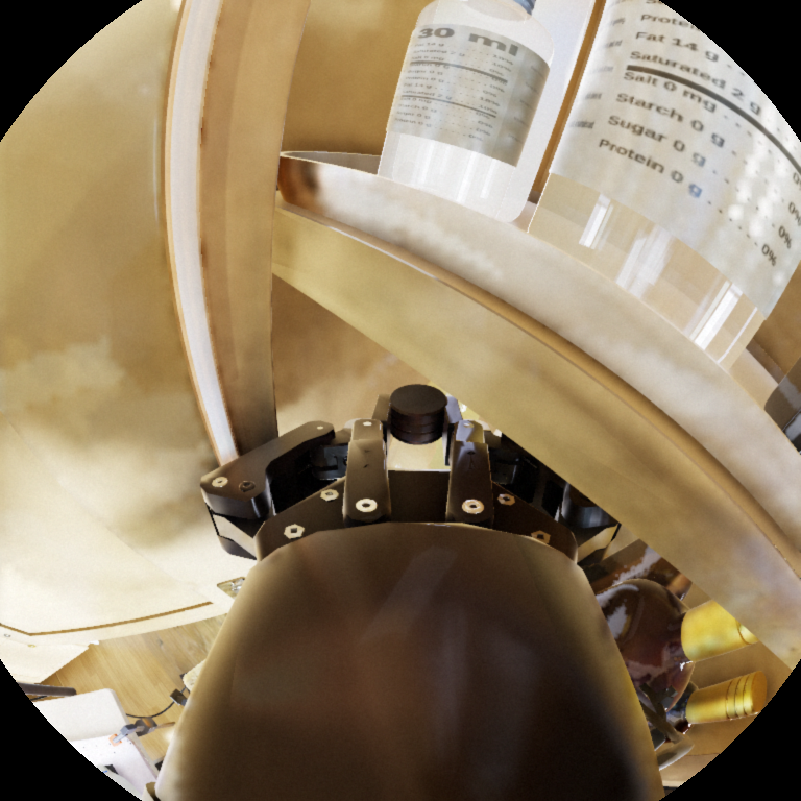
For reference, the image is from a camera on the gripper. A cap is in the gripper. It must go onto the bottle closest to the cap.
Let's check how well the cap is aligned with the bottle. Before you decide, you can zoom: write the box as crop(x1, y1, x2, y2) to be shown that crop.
crop(350, 390, 460, 500)
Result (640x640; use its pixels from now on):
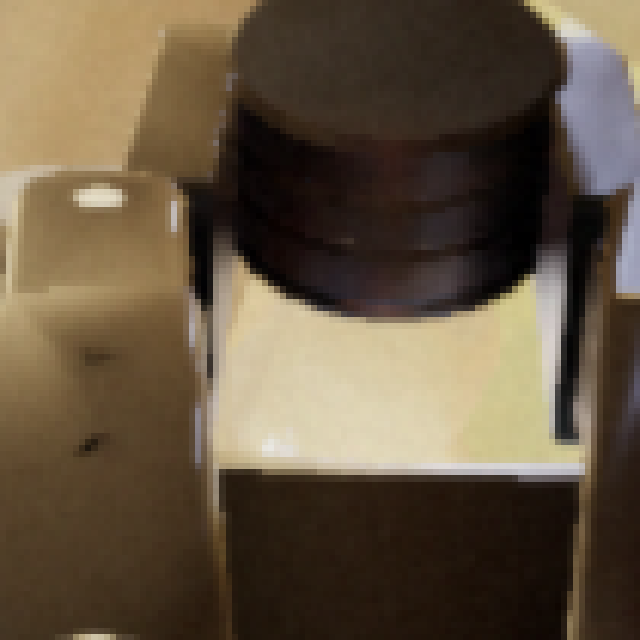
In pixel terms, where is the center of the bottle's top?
[375, 315]
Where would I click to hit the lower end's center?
[390, 217]
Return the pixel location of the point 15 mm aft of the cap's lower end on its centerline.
[395, 77]
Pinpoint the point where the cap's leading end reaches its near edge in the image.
[339, 317]
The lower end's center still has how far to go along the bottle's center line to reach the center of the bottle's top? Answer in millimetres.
14.3 mm
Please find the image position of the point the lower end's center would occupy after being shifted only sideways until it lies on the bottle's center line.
[415, 222]
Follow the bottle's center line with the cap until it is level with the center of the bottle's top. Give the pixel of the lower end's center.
[351, 310]
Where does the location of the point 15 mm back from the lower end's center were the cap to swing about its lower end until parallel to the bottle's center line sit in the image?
[436, 106]
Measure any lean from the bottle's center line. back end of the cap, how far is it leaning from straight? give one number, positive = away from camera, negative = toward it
+9°
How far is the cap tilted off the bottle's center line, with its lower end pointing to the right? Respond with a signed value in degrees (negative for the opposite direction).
+16
